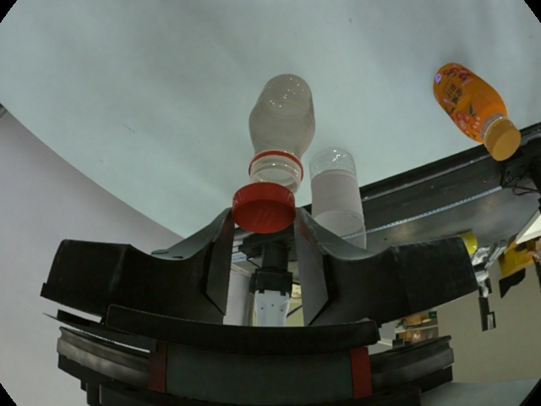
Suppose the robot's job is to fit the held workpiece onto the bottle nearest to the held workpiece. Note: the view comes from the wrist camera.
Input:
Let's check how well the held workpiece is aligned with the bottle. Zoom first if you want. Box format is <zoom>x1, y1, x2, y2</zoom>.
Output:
<zoom>210, 110, 320, 220</zoom>
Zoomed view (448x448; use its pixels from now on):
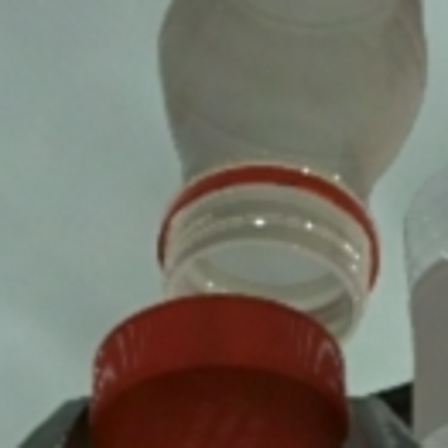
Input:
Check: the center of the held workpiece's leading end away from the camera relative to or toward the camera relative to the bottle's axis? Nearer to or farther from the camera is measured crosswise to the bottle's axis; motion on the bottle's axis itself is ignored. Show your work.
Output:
Leading end at (218, 377), bottle at (262, 309)
Gap along the axis ≈ 17.5 mm
Pushed straight on, it lands at (230, 294)
Its miss has a component of 11.7 px toward the camera
Scale that way ≈ 3.83 px/mm
Offset = 11.7 / 3.83 = 3.1 mm
So: toward
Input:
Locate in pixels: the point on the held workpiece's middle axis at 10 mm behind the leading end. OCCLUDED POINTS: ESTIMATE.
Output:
(219, 431)
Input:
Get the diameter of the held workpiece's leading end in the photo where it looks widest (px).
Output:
253 px
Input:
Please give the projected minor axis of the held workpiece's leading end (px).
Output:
153 px
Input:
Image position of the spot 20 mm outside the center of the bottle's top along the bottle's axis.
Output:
(251, 406)
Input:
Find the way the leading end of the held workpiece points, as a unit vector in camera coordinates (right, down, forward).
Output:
[-0.03, -0.81, 0.59]
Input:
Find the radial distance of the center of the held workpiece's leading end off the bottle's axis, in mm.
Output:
6.5 mm
